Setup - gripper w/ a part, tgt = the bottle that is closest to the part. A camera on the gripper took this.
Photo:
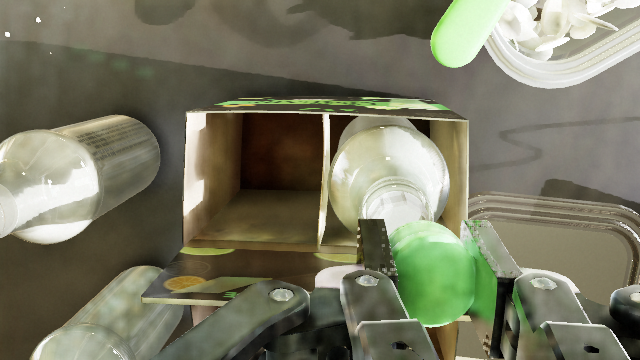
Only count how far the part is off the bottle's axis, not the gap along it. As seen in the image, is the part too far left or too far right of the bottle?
Too far right

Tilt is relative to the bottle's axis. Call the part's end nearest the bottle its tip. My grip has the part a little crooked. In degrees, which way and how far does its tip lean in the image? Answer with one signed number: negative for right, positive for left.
3.7°

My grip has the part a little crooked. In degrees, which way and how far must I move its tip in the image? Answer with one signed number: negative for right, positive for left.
-3.7°

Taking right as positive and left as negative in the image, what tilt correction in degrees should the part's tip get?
3.7°

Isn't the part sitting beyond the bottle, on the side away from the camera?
Yes
